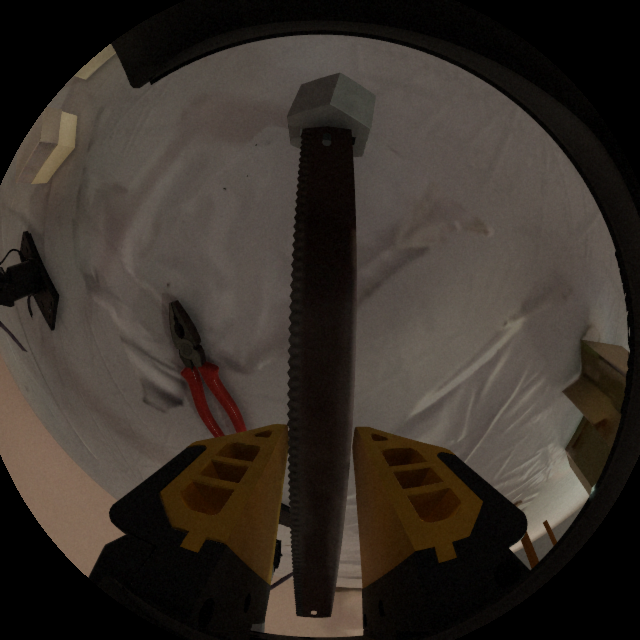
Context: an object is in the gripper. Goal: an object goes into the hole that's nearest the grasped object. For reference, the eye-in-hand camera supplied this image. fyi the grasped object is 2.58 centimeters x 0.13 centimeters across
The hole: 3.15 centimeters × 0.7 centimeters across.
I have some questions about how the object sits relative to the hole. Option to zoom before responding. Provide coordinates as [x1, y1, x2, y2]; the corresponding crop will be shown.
[220, 30, 440, 250]
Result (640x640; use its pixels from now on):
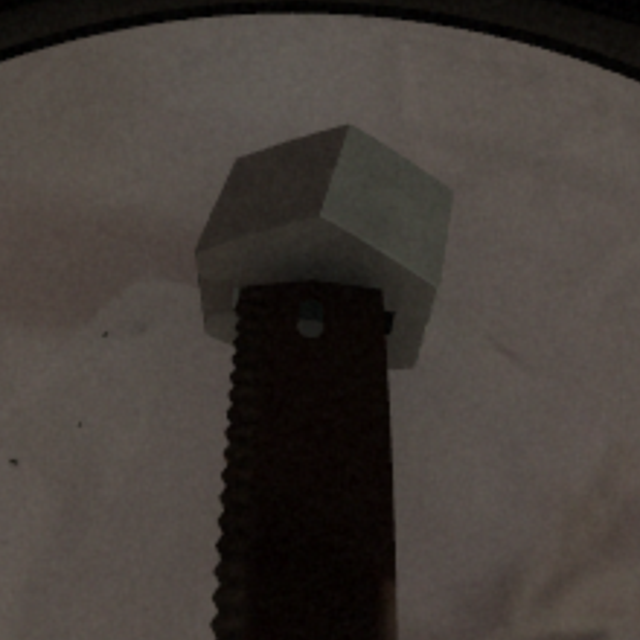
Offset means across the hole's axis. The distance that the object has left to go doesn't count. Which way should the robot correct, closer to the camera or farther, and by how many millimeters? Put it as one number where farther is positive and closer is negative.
+9.3 mm
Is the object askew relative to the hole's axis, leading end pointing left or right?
Left
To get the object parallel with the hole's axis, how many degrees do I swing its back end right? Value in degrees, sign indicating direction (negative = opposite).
-9
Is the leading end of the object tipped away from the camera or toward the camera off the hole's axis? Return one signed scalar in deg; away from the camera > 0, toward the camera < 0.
+5
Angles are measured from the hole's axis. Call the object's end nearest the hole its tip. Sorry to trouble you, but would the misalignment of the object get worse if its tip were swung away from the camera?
Yes
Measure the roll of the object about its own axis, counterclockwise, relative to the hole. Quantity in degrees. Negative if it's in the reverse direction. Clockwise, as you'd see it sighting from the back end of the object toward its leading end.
+3
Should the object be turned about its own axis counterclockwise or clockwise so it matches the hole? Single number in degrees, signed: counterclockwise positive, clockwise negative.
-3
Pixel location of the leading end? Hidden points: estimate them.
(311, 282)
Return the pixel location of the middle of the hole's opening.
(312, 309)
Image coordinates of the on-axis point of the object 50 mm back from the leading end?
(307, 493)
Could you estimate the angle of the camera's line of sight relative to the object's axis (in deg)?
40°
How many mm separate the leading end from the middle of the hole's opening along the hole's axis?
1.6 mm
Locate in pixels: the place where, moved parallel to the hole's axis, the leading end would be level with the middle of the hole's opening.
(313, 277)
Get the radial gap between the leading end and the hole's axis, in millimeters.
9.4 mm
